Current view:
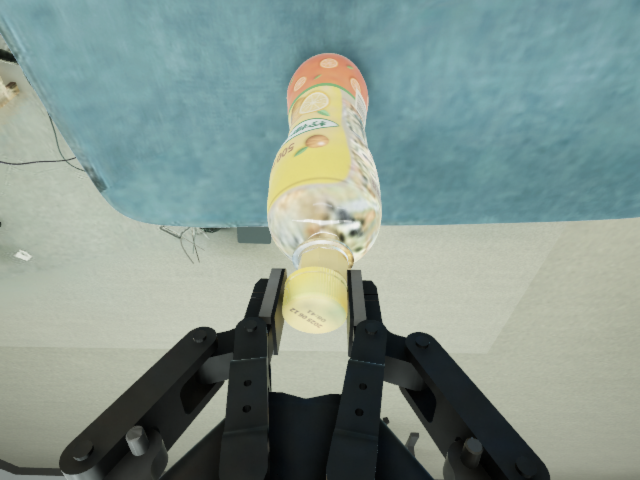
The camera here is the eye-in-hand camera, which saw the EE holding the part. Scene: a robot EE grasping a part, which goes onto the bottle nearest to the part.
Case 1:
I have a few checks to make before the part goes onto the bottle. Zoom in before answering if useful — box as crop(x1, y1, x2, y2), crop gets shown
crop(250, 230, 370, 350)
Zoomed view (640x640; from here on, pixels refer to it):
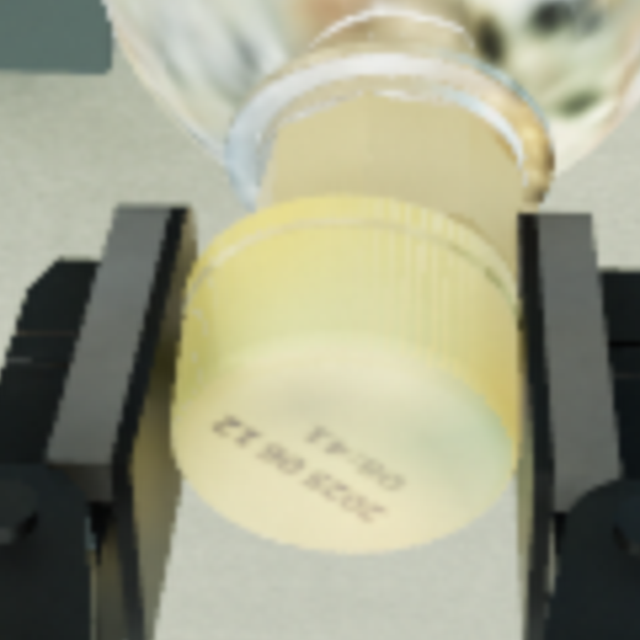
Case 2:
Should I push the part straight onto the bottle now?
Not yet. Tilt the part's rear end 4° farther from the camera, pivoting on its leading end. Move the part 2.9 mm right. Then slide it straight on.
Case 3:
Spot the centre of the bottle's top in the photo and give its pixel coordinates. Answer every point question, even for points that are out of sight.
(385, 286)
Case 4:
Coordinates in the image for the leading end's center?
(353, 309)
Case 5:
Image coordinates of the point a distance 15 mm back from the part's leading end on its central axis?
(344, 442)
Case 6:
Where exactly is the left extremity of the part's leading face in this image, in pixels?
(185, 301)
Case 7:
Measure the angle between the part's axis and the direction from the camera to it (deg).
49°
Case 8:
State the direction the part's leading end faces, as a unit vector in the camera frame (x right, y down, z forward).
[0.04, -0.67, 0.74]
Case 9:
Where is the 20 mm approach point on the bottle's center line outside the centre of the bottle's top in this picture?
(379, 474)
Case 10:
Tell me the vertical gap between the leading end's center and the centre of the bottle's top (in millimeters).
2.5 mm
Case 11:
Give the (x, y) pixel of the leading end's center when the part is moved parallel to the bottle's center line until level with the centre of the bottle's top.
(354, 287)
